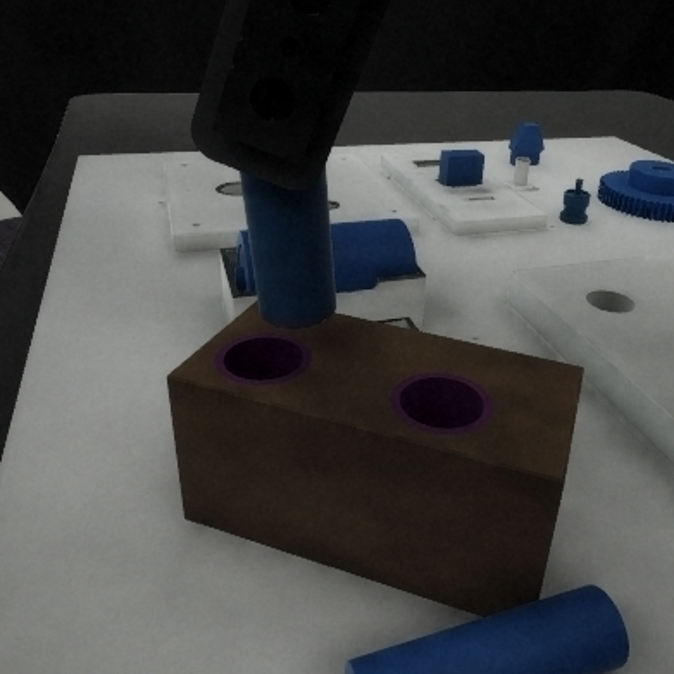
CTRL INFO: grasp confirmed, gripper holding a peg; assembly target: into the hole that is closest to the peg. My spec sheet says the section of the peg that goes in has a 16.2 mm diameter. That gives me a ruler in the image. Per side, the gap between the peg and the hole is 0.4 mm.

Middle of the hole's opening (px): [263, 357]
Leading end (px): [298, 310]
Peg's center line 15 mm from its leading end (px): [291, 244]
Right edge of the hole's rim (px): [303, 355]
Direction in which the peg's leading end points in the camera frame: [0.01, 0.88, 0.47]
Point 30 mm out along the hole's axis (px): [257, 227]
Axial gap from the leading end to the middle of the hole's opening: 11.7 mm
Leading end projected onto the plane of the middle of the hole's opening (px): [299, 357]
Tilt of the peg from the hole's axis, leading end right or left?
Right
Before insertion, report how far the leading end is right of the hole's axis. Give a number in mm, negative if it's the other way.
7.5
